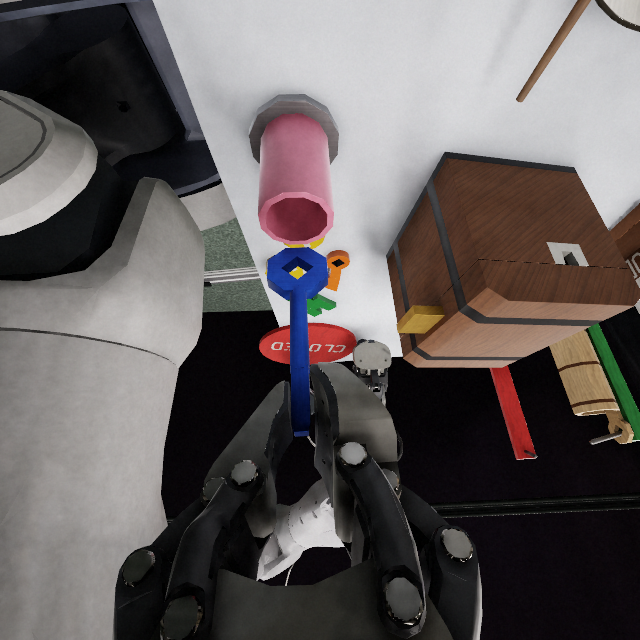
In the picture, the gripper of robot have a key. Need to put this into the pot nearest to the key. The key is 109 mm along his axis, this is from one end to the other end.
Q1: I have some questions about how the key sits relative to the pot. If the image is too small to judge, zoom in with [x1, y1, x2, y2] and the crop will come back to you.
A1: [120, 110, 430, 420]
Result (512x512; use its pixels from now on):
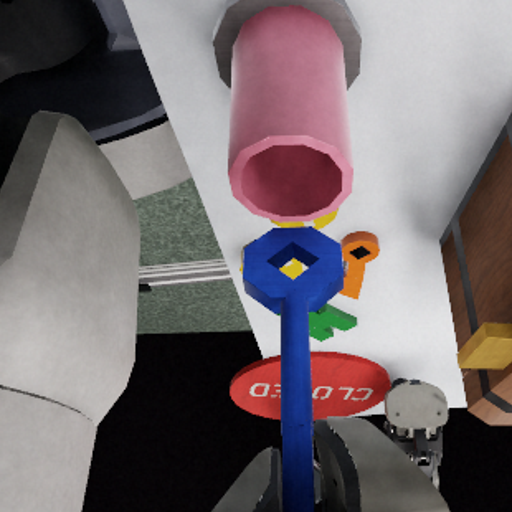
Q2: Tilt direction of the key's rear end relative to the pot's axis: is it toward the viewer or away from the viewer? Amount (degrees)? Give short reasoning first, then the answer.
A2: Leading end at [292, 235]
50 mm back along its center line: [295, 344]
If it were straight, that would be at [296, 359]
The difference has a component of 12.8 px toward the viewer
At about 1.34 px/mm, that's 12.8 / 1.34 = 9.6 mm
Its rear end leans asin(9.6 / 50) = 11° that way, so its leading end points away from the viewer
Answer: 11 degrees toward
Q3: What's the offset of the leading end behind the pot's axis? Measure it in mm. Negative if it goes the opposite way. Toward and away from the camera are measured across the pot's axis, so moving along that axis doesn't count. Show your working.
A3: Leading end at [292, 235], pot at [291, 183]
Gap along the axis ≈ 20.9 mm
Pushed straight in, it lands at [291, 190]
Its miss has a component of 7.4 px away from the viewer
Scale that way ≈ 1.84 px/mm
Offset = 7.4 / 1.84 = 4.0 mm
Answer: 4.0
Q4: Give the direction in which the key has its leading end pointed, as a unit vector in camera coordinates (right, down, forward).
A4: [-0.06, -0.80, 0.60]
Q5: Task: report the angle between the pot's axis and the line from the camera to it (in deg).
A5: 48
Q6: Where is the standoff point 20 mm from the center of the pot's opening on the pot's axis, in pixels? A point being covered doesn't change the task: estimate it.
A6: [292, 226]
